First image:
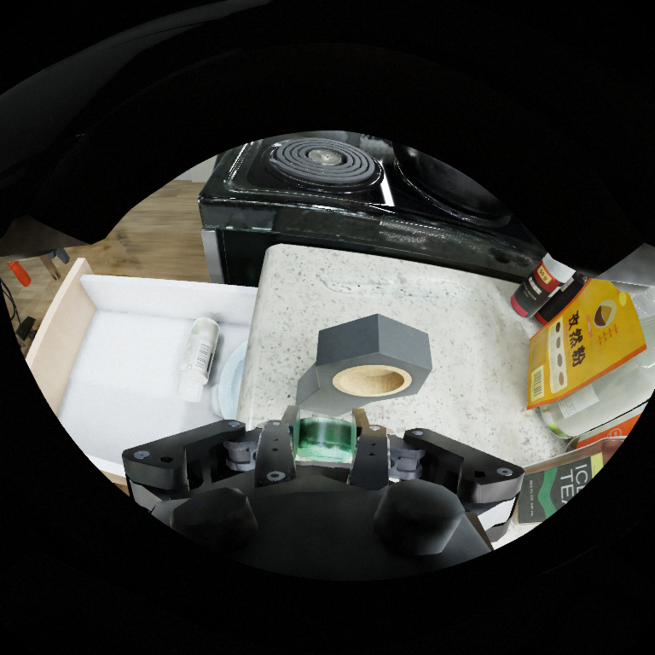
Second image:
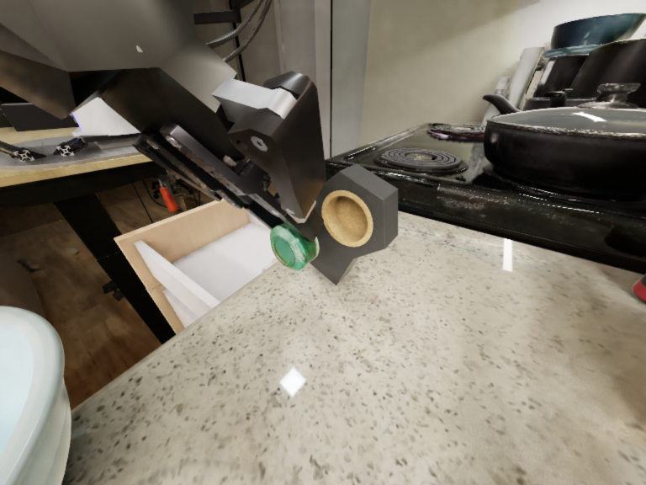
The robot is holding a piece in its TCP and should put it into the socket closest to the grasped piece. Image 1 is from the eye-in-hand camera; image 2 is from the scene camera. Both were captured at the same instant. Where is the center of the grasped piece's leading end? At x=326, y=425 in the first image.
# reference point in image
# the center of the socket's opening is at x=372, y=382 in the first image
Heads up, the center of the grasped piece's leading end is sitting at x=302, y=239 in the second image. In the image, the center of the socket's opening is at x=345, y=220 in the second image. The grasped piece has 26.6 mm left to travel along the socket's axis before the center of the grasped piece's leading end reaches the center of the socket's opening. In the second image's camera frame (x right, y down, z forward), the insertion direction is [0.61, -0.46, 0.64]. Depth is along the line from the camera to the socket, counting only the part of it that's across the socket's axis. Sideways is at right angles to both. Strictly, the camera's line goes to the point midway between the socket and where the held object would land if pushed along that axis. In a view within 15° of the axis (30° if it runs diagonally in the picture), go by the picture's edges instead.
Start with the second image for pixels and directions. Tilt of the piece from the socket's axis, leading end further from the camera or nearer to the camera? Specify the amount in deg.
1° nearer
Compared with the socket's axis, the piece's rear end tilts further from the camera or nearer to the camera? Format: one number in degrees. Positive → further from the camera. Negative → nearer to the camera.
1
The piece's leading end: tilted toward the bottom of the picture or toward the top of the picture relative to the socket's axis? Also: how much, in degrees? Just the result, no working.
1° down
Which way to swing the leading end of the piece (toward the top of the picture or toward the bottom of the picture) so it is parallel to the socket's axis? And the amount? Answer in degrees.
1° up
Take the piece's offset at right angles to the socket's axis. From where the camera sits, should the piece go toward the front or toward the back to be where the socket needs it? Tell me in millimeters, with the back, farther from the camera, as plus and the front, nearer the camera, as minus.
-29.3 mm
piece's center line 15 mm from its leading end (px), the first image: x=324, y=448
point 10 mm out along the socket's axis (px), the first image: x=372, y=397
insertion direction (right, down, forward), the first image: [0.06, -0.83, 0.55]
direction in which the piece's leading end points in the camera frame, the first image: [0.07, -0.83, 0.55]
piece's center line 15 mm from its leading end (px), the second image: x=289, y=247
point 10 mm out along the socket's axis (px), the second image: x=338, y=224
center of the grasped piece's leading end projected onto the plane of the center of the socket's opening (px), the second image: x=321, y=226
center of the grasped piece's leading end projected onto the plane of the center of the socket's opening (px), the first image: x=328, y=387
